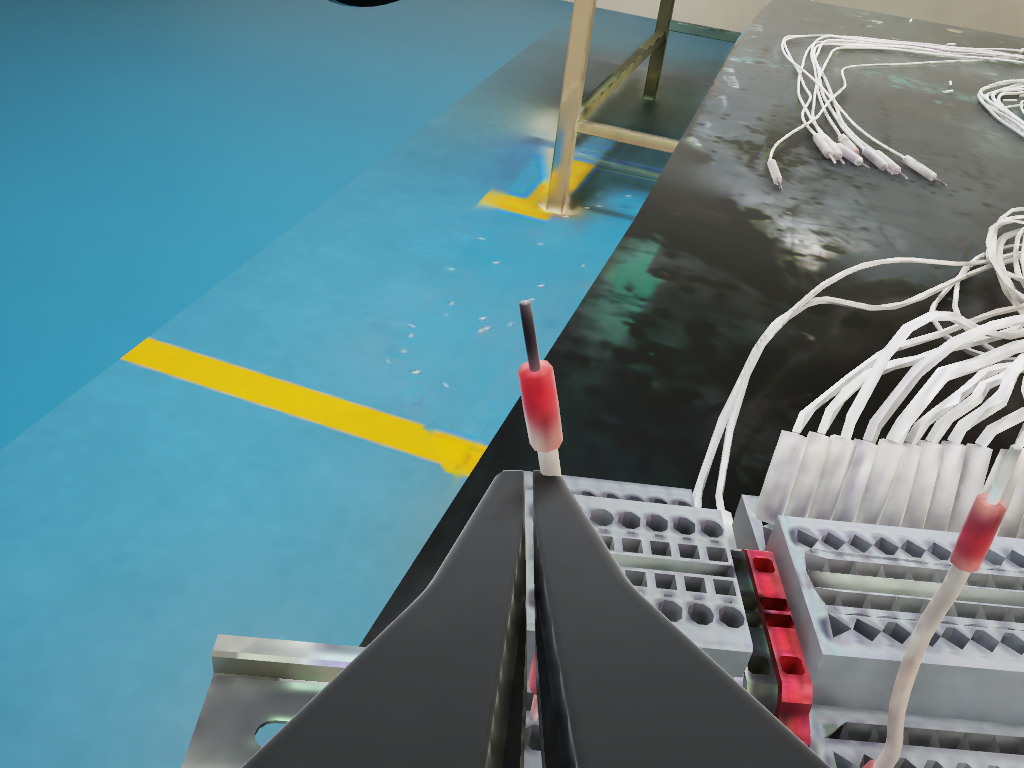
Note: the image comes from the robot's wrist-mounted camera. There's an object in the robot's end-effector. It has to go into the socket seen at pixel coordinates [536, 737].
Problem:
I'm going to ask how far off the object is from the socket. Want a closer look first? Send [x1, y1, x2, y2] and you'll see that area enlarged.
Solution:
[420, 540, 630, 750]
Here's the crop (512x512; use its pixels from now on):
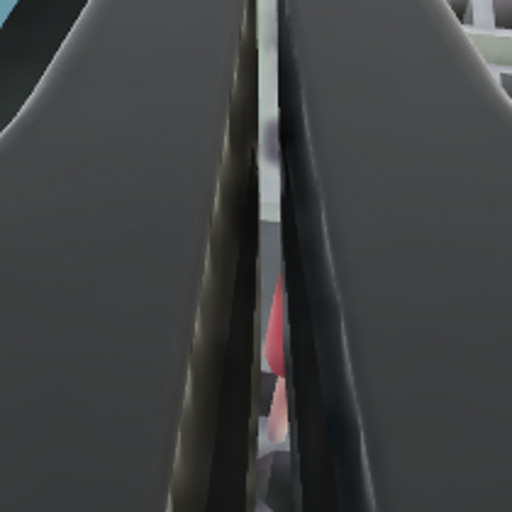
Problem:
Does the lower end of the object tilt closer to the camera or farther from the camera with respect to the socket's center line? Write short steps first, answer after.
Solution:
If it were straight, the object would be seen about 37° from end-on
It's seen about 32° from end-on
Its upper end leans 37 - 32 = 5° closer to the camera, so its lower end points farther from the camera
Answer: farther
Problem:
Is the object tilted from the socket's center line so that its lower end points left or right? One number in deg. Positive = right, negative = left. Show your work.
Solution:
Lower end at (278, 435)
30 mm back along its center line: (263, 128)
If it were straight, that would be at (341, 100)
The difference has a component of 70.4 px left
At about 17.94 px/mm, that's 70.4 / 17.94 = 3.9 mm
Its upper end leans asin(3.9 / 30) = 7° that way, so its lower end points right
Answer: 7
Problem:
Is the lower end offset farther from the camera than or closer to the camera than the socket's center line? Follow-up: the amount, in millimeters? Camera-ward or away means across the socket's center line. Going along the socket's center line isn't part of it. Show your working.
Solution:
Lower end at (278, 435), socket at (283, 482)
Gap along the axis ≈ 1.5 mm
Pushed straight in, it lands at (275, 449)
Its miss has a component of 29.6 px farther from the camera
Scale that way ≈ 13.44 px/mm
Offset = 29.6 / 13.44 = 2.2 mm
Answer: 2.2 mm farther
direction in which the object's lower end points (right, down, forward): [0.04, 0.79, 0.61]
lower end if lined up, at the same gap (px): (286, 467)
